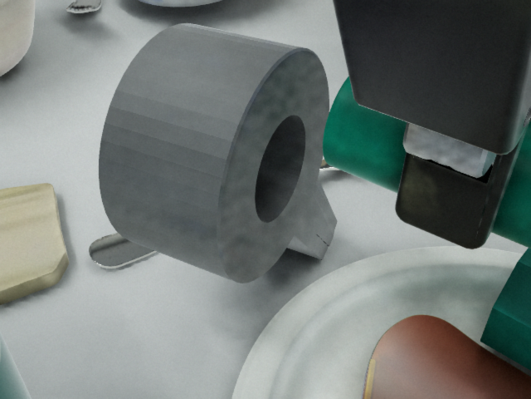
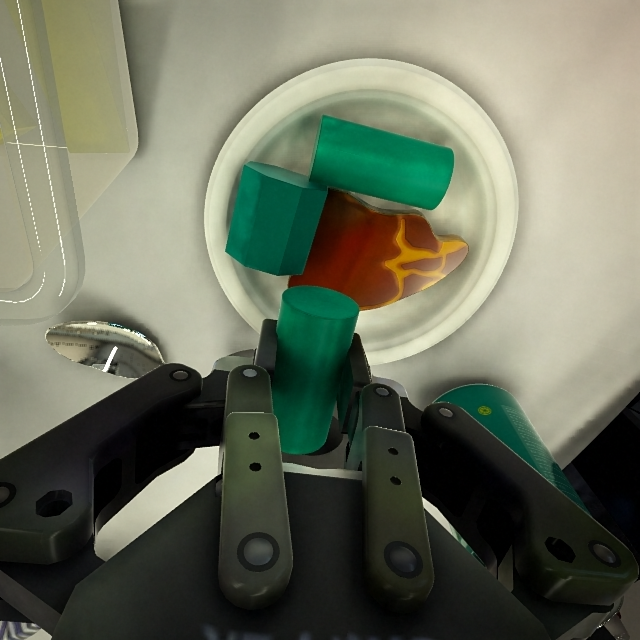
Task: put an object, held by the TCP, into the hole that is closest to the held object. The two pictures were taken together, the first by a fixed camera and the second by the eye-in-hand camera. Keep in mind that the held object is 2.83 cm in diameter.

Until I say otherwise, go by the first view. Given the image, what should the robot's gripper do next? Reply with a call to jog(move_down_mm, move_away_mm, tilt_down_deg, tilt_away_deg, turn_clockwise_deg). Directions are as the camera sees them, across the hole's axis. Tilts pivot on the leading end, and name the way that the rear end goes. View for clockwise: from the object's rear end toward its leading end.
jog(19.1, 4.2, -6, 3, 0)
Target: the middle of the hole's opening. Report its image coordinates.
(281, 169)
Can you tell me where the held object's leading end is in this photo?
(348, 115)
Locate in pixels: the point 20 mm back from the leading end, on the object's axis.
(418, 141)
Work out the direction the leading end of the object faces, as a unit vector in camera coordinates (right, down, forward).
[-0.83, -0.38, 0.41]
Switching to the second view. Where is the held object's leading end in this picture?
(293, 430)
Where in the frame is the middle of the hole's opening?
(310, 430)
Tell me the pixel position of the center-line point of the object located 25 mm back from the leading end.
(304, 380)
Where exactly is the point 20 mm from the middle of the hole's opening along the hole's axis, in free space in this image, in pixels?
(313, 396)
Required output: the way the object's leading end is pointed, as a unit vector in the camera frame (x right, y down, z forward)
[-0.19, 0.89, 0.42]
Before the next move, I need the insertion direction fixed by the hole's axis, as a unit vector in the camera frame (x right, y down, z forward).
[-0.09, 0.88, 0.47]
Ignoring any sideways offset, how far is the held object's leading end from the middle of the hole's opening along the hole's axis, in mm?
16.0 mm
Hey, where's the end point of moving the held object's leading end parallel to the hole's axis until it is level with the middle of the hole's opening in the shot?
(291, 458)
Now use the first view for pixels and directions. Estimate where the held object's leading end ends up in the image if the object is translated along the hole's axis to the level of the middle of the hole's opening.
(294, 101)
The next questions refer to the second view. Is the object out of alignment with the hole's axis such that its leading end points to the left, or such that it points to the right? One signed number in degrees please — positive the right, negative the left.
-6.0
